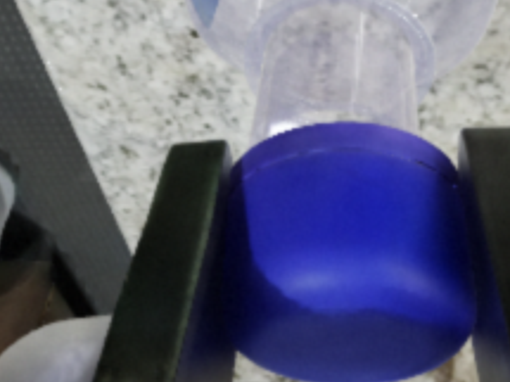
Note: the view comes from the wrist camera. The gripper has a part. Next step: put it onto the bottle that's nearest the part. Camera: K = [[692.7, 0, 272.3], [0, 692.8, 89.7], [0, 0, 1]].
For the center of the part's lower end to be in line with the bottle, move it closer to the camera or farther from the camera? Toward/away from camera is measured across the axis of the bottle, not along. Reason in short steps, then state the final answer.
Leading end at (341, 194), bottle at (332, 162)
Gap along the axis ≈ 9.7 mm
Pushed straight on, it lands at (343, 140)
Its miss has a component of 22.5 px closer to the camera
Scale that way ≈ 4.65 px/mm
Offset = 22.5 / 4.65 = 4.8 mm
Answer: farther
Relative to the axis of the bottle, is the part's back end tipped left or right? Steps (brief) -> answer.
Leading end at (341, 194)
20 mm back along its center line: (346, 345)
If it were straight, that would be at (336, 338)
The difference has a component of 11.3 px right
At about 9.08 px/mm, that's 11.3 / 9.08 = 1.2 mm
Its back end leans asin(1.2 / 20) = 3° that way, so its leading end points left
Answer: right
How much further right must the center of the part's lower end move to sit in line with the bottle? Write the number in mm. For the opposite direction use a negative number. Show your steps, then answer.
Leading end at (341, 194), bottle at (332, 162)
Gap along the axis ≈ 9.7 mm
Pushed straight on, it lands at (343, 140)
Its miss has a component of 10.1 px right
Scale that way ≈ 6.99 px/mm
Offset = 10.1 / 6.99 = 1.4 mm
Answer: -1.4
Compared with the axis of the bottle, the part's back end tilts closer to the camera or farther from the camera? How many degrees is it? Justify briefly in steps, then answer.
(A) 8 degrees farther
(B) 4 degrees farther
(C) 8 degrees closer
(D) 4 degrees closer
If it were straight, the part would be seen about 52° from end-on
It's seen about 56° from end-on
Its back end leans 56 - 52 = 4° farther from the camera, so its leading end points closer to the camera
Answer: B
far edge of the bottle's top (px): (330, 215)
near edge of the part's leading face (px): (346, 119)
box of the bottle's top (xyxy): [247, 101, 421, 214]
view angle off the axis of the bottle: 49 degrees
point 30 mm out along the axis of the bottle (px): (322, 360)
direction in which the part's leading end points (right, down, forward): [0.04, -0.74, 0.67]
